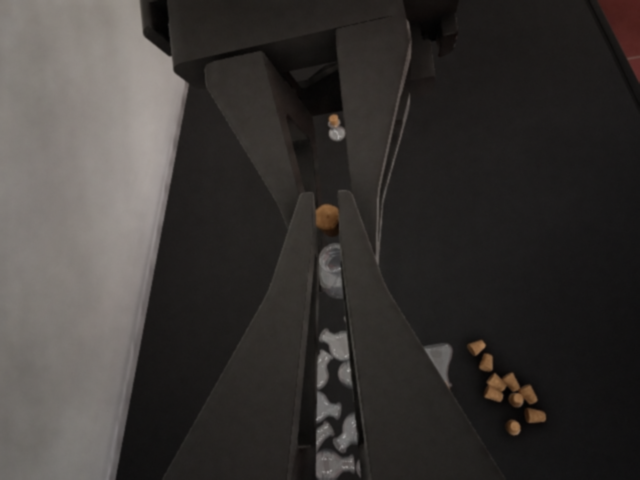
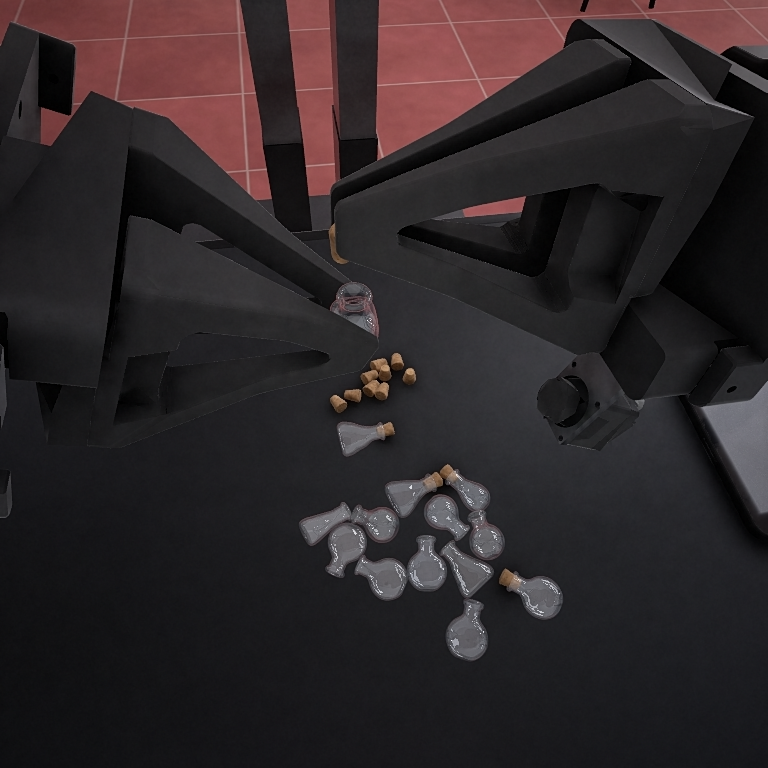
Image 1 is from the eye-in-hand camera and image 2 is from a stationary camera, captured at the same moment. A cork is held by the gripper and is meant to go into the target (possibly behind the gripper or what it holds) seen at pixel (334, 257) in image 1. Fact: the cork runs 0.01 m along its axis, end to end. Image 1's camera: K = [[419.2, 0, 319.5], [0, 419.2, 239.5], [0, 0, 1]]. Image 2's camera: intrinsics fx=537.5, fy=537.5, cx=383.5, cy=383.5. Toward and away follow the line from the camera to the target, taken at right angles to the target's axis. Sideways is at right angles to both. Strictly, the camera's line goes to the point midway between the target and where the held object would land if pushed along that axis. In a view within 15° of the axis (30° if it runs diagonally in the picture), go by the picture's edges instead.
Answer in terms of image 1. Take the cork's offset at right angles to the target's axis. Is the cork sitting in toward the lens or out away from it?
out
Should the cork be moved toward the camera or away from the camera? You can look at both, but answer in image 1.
toward the camera
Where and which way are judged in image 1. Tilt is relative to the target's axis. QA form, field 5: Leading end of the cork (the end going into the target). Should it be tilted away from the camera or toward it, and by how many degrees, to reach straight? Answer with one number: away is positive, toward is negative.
-7.2°
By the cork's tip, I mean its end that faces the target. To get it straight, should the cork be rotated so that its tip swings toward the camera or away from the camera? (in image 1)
Toward the camera
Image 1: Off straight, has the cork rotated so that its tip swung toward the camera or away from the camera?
Away from the camera
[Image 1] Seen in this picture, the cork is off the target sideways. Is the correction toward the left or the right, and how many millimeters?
Toward the left, 3.4 mm
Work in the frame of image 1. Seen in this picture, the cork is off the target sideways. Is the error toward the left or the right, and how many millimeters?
Toward the right, 3.4 mm
